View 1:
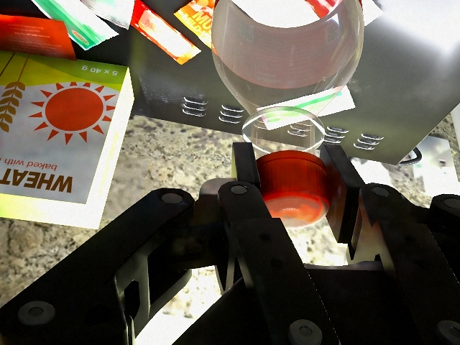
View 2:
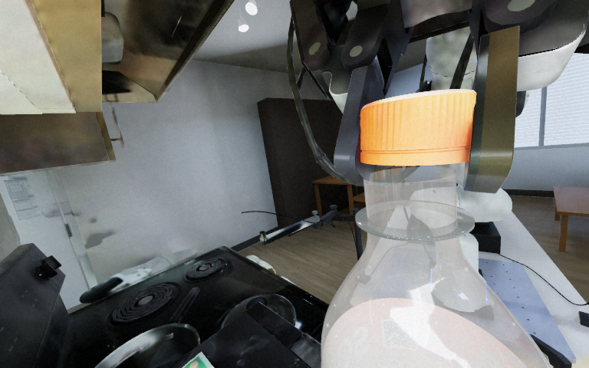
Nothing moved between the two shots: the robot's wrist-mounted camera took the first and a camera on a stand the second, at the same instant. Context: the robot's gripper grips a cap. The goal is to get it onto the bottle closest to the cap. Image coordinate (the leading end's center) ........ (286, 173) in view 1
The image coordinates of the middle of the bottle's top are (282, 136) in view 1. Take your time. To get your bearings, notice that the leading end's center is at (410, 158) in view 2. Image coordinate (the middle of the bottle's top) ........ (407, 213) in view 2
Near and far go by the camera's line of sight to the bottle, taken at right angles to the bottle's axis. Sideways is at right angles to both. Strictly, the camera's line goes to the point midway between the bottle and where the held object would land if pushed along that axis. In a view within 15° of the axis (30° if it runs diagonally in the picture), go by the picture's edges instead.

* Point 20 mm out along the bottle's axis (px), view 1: (281, 178)
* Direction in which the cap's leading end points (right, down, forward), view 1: [0.01, -0.83, 0.55]
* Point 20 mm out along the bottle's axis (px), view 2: (404, 151)
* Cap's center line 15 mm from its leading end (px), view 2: (412, 107)
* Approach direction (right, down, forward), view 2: [0.15, 0.97, 0.18]
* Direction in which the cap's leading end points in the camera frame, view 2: [0.08, 0.98, 0.20]
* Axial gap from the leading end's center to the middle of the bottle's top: 17.5 mm
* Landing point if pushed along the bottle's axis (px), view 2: (413, 213)
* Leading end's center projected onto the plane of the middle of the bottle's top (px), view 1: (286, 136)

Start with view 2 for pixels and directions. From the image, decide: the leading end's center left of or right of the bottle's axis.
Right
